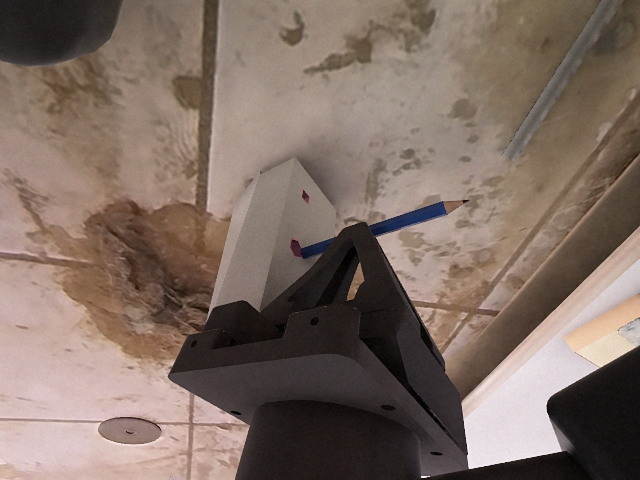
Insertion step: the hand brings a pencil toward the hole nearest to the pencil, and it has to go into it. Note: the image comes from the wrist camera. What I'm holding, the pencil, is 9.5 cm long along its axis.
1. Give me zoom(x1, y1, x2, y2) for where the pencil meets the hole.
zoom(240, 210, 340, 310)
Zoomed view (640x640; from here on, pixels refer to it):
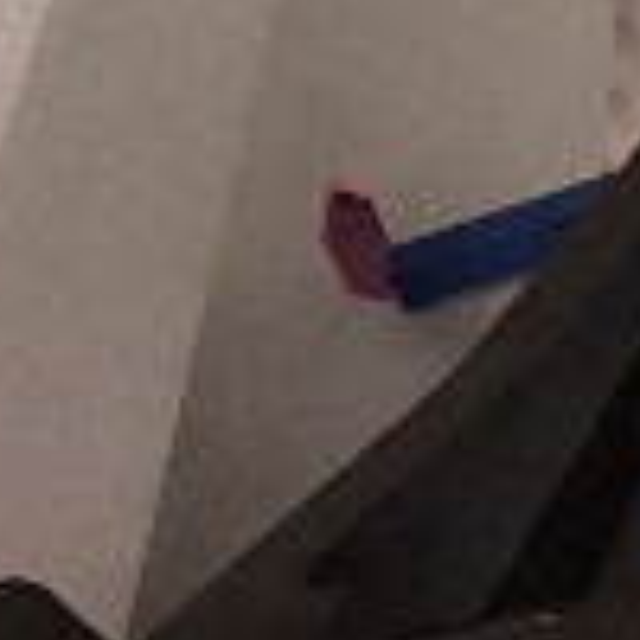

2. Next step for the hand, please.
Move the pencil 4 mm toward the top of the picture and 3 mm nearer to the camera. Then push it straight in.

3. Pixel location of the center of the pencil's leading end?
(407,280)

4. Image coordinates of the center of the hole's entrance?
(360,245)

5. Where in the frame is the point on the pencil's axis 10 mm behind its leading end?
(496,251)

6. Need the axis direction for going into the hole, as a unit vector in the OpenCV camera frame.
[-0.84, 0.29, 0.45]

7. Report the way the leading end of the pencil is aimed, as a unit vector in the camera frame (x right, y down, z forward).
[-0.84, 0.28, 0.46]

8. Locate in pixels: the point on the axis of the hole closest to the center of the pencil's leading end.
(376,240)

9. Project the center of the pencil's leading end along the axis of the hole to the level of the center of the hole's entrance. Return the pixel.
(391,285)

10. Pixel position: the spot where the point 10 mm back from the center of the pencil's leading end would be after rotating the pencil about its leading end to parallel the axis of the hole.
(496,251)
